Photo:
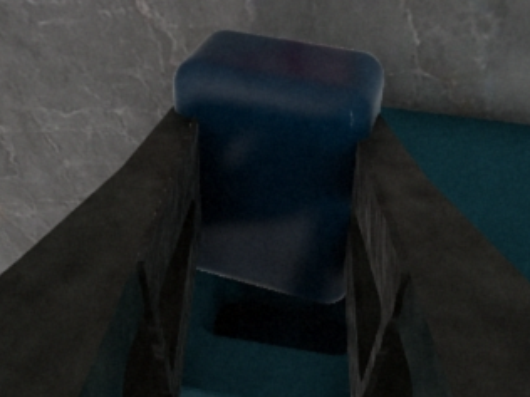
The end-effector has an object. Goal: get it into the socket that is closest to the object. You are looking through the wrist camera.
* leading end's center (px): (272, 259)
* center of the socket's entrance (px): (281, 298)
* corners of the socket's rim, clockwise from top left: (215, 245), (362, 268), (356, 359), (193, 331)
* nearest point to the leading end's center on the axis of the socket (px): (284, 259)
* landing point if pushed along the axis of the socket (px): (270, 298)

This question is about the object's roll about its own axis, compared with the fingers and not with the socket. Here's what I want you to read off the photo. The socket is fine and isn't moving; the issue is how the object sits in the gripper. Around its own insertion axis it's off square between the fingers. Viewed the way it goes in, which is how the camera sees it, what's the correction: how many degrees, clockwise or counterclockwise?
16 degrees counterclockwise

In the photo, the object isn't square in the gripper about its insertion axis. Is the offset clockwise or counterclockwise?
Clockwise

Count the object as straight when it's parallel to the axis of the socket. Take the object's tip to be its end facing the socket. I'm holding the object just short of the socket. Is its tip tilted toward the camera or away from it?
Toward the camera.

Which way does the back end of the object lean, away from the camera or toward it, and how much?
Away from the camera, 14 degrees.

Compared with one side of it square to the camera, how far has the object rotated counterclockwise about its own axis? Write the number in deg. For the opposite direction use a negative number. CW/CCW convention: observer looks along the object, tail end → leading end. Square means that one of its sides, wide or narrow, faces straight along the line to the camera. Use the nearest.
-16

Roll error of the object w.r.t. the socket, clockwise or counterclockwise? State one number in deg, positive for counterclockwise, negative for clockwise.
-9

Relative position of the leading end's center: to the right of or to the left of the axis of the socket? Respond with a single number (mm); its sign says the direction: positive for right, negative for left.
-2.6
